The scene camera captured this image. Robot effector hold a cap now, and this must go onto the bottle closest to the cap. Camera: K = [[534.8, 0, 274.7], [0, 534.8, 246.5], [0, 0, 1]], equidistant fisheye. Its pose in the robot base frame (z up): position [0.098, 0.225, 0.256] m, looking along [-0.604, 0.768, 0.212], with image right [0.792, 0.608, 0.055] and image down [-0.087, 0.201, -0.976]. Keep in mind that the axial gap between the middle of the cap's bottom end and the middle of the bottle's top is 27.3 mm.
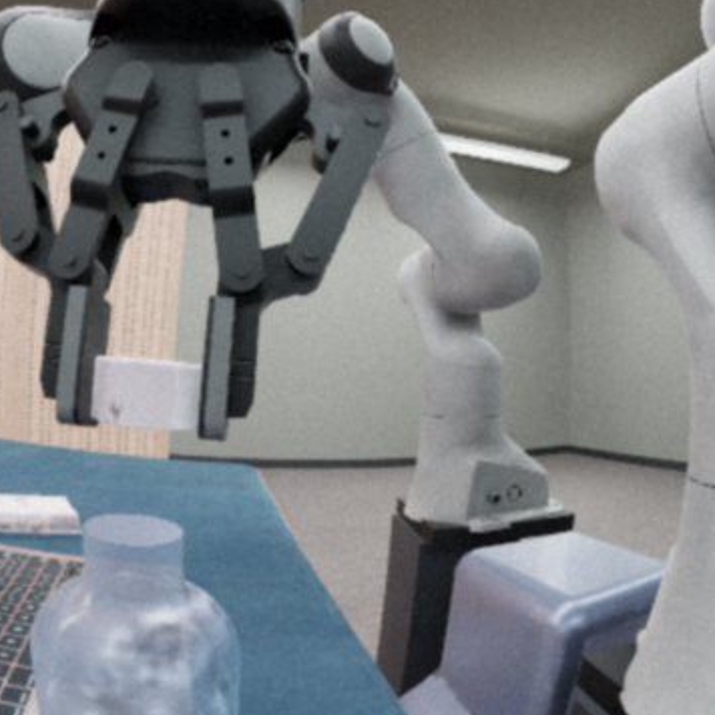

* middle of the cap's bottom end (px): (147, 420)
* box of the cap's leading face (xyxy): [91, 412, 204, 430]
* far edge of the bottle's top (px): (134, 514)
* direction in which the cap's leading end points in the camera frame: [-0.07, 0.98, -0.20]
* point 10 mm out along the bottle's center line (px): (134, 492)
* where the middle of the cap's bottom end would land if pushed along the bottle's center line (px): (144, 512)

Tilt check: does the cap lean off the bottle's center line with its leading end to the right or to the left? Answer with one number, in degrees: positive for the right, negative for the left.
0

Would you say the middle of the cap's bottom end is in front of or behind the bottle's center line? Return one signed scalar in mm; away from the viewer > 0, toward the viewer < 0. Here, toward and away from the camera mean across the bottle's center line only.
+15.4

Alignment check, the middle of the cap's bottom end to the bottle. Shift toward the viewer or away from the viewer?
toward

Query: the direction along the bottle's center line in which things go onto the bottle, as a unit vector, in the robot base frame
[0.00, 0.00, -1.00]

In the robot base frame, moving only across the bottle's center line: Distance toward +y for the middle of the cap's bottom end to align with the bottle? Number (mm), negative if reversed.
-11.9

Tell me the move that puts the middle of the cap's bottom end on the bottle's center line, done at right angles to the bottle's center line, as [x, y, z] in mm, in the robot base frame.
[10.2, -11.9, 0.0]

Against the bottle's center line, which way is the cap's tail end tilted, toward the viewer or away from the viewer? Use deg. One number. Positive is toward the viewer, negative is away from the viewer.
+1
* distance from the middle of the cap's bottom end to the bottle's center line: 15.6 mm
